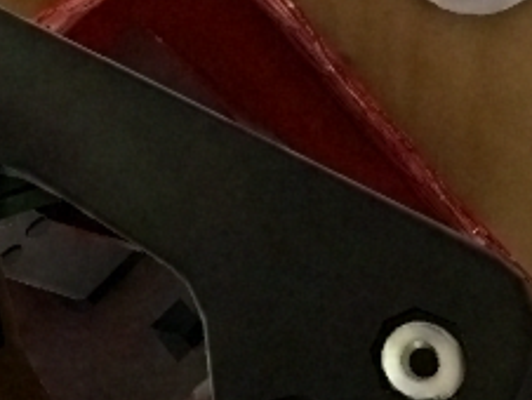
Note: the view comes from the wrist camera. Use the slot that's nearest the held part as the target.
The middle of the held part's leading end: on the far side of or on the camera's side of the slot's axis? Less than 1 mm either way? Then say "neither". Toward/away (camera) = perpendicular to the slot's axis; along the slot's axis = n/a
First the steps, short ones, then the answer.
Leading end at [115, 248], slot at [110, 247]
Gap along the axis ≈ 4.2 mm
Pushed straight in, it lands at [122, 251]
Its miss has a component of 12.0 px towards the camera
Scale that way ≈ 4.33 px/mm
Offset = 12.0 / 4.33 = 2.8 mm
=> camera's side

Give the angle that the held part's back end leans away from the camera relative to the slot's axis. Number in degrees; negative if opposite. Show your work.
Leading end at [115, 248]
30 mm back along its center line: [58, 224]
If it were straight, that would be at [64, 227]
The difference has a component of 6.6 px away from the camera
At about 4.67 px/mm, that's 6.6 / 4.67 = 1.4 mm
Its back end leans asin(1.4 / 30) = 3° that way, so its leading end points towards the camera
=> 3
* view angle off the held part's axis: 24 deg
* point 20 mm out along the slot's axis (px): [77, 234]
